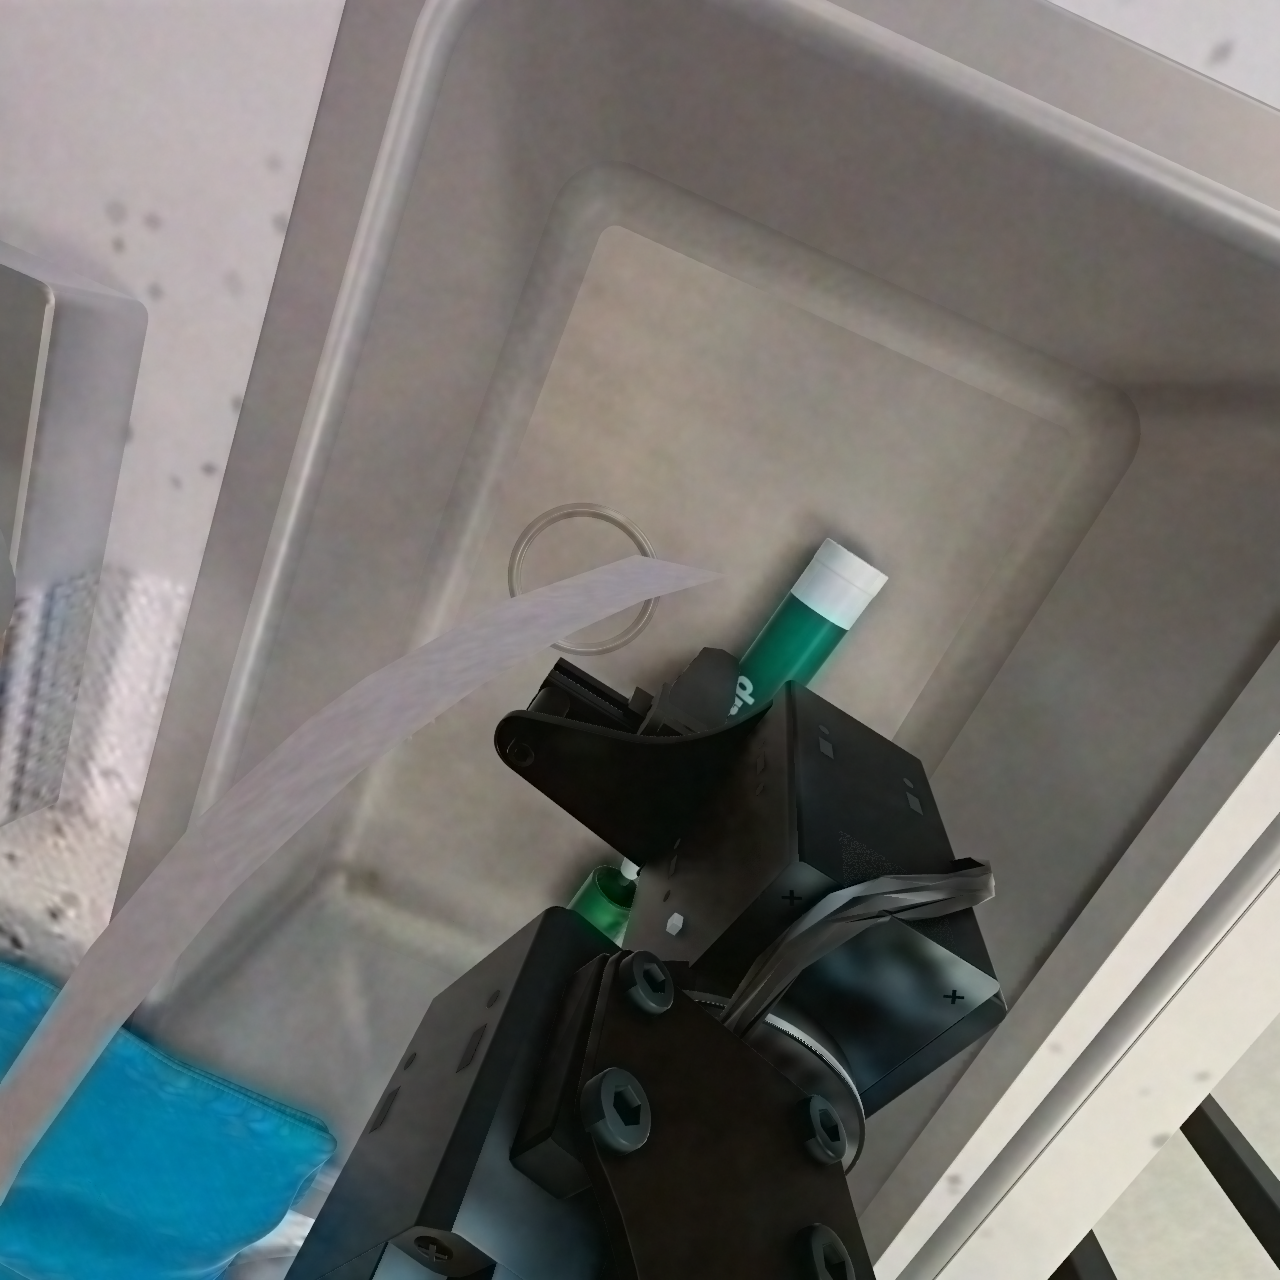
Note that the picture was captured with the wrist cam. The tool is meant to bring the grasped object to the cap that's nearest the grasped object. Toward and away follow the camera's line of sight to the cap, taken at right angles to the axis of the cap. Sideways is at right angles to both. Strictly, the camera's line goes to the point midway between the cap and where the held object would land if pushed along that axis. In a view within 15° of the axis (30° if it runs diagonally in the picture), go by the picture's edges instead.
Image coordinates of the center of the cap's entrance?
[618, 887]

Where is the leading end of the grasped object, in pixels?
[621, 882]

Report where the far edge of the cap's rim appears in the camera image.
[626, 876]

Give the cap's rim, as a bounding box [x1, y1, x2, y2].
[597, 868, 639, 907]

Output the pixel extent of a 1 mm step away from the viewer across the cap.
2.0

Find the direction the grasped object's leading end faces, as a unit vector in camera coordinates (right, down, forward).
[-0.52, 0.81, 0.27]

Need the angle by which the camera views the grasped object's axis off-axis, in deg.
57

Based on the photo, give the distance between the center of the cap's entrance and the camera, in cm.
21.0 cm

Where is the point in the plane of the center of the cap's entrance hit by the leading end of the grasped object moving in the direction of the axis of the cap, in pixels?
[620, 883]

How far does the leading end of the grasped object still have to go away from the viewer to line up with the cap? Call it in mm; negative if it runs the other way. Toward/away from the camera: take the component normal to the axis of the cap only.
-2.1

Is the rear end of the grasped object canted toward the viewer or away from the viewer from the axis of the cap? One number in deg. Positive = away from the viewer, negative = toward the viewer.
0
